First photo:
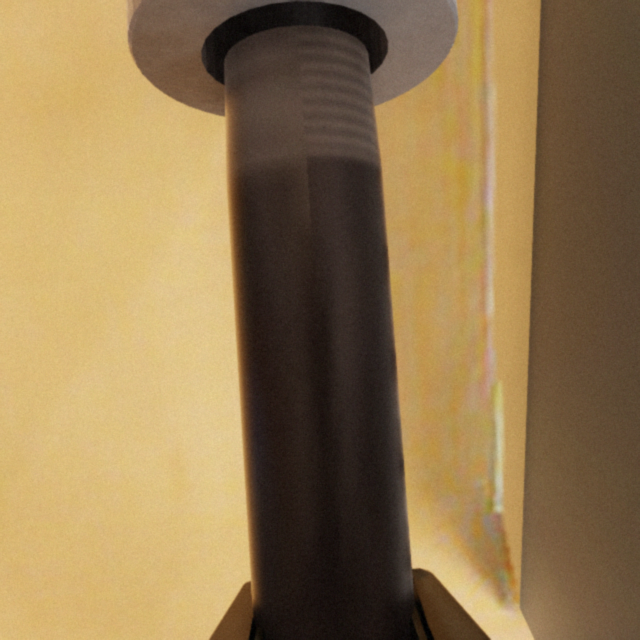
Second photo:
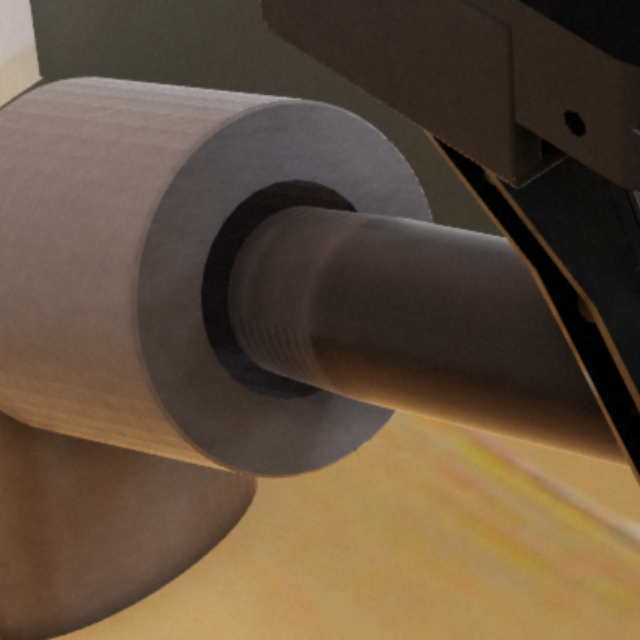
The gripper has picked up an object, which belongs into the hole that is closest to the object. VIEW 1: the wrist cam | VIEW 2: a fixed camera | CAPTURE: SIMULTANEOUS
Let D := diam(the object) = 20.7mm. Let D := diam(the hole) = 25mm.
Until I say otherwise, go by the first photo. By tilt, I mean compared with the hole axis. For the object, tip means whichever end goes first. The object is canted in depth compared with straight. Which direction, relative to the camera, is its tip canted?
Toward the camera
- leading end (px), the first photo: [296, 63]
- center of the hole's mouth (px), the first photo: [295, 57]
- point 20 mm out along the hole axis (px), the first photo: [305, 201]
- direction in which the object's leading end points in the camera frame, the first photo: [-0.07, -1.00, 0.05]
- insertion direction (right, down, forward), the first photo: [-0.07, -0.99, 0.09]
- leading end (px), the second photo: [296, 290]
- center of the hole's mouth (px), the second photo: [291, 290]
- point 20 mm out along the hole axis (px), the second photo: [398, 307]
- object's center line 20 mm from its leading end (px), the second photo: [405, 314]
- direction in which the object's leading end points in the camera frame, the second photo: [-0.59, -0.15, 0.79]
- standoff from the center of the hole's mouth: 0.0008 m
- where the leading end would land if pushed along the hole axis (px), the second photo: [292, 290]
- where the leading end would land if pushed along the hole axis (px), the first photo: [296, 57]
